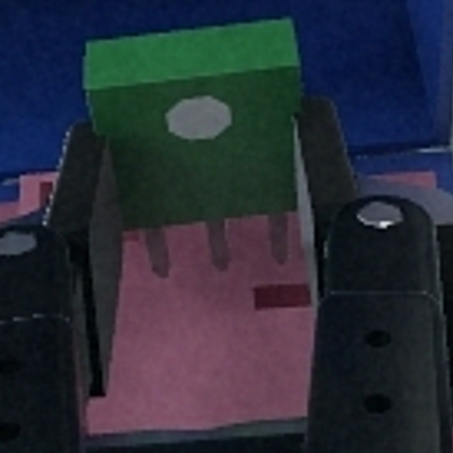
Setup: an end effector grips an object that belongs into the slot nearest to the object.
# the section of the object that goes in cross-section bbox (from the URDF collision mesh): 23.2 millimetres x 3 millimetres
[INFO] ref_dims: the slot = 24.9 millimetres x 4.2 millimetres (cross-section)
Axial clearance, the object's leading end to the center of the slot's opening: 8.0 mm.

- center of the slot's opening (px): (326, 293)
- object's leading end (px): (222, 268)
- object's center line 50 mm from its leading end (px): (193, 71)
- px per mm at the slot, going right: 5.9
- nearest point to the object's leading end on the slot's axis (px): (325, 274)
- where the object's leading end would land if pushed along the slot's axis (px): (225, 287)
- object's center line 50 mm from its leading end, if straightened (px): (198, 125)
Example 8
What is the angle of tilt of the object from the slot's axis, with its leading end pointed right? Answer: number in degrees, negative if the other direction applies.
1
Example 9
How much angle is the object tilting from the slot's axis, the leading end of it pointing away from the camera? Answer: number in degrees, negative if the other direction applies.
-10
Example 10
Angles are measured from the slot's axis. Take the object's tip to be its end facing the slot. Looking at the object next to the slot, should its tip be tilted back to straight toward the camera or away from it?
Its tip should be tilted back away from the camera.
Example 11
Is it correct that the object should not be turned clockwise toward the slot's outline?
No
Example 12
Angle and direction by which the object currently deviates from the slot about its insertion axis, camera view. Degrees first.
3° counterclockwise
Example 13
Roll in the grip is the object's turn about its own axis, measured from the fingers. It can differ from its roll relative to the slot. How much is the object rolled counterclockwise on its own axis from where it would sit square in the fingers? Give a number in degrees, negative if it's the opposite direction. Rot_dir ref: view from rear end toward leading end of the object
2
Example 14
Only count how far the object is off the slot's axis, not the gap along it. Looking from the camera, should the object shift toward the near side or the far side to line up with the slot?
Near side
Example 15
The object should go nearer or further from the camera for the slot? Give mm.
Nearer, 2.3 mm.
